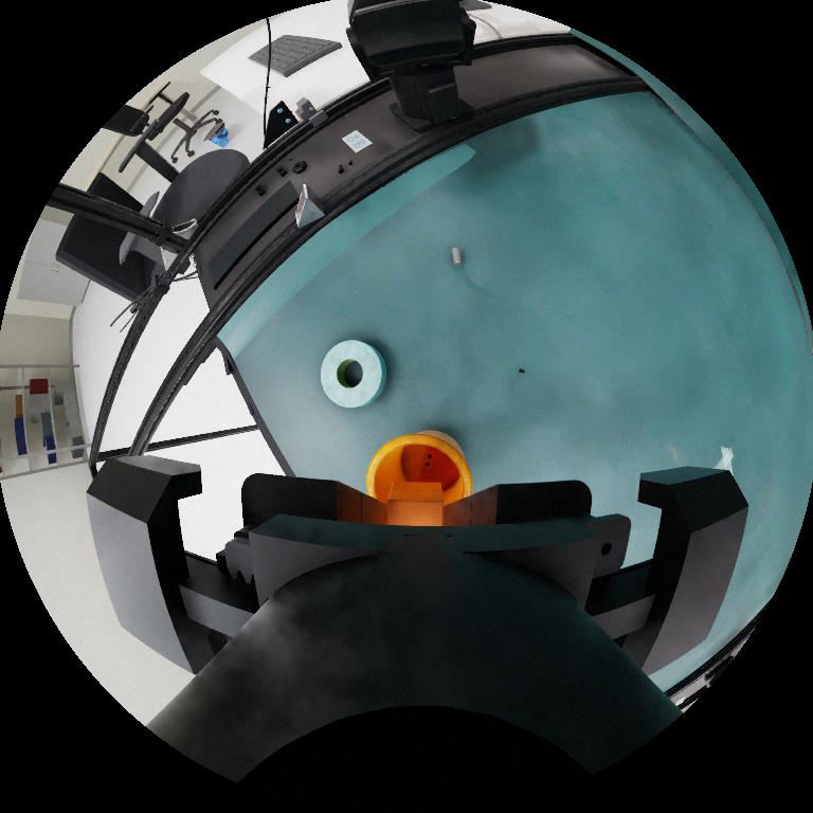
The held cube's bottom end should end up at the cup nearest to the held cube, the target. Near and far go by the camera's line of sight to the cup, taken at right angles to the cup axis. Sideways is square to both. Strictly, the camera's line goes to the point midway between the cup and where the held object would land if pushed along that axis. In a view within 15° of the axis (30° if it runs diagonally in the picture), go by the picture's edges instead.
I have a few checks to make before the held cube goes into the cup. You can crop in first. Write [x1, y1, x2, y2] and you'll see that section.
[300, 400, 490, 590]
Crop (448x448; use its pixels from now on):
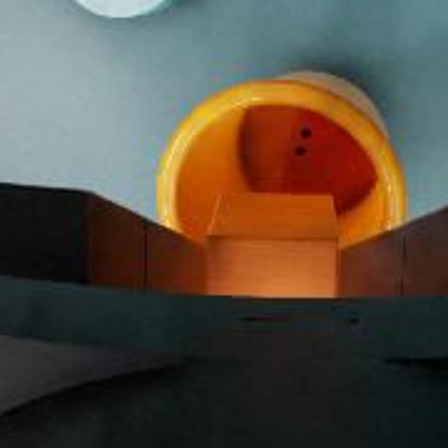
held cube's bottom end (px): [274, 243]
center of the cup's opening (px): [276, 208]
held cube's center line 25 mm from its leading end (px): [272, 294]
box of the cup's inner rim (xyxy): [173, 101, 386, 305]
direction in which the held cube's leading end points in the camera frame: [0.06, -0.09, 0.99]
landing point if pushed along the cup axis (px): [276, 239]
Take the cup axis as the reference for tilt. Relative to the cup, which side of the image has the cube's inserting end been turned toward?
Left
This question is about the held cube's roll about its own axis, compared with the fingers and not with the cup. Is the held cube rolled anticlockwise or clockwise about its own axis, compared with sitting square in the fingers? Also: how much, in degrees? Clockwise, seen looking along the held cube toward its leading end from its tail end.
anticlockwise, 1°
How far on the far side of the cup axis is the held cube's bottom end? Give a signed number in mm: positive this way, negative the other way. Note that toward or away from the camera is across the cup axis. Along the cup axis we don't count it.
7
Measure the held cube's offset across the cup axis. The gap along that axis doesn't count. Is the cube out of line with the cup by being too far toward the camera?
No
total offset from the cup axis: 8 mm
